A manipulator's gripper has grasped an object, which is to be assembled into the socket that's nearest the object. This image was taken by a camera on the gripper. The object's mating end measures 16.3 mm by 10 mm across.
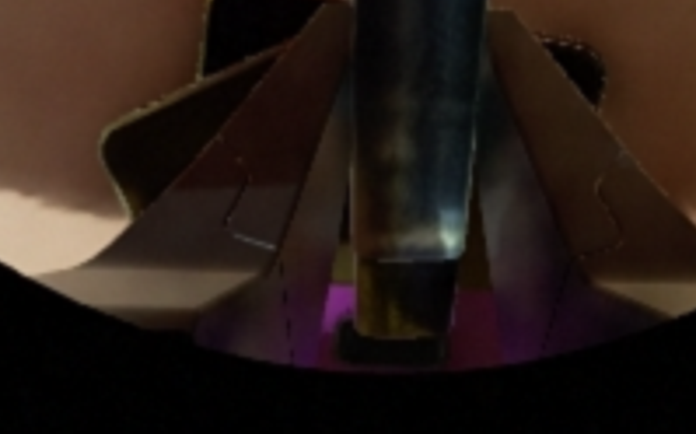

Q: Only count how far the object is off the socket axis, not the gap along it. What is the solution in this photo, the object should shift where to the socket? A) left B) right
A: A
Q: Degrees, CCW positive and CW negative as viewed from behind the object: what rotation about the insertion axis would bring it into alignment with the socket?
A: -5°
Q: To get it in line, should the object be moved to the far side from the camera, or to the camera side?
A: To the far side from the camera, 2.2 mm.
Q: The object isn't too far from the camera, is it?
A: No, it isn't.
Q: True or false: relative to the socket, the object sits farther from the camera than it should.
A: False
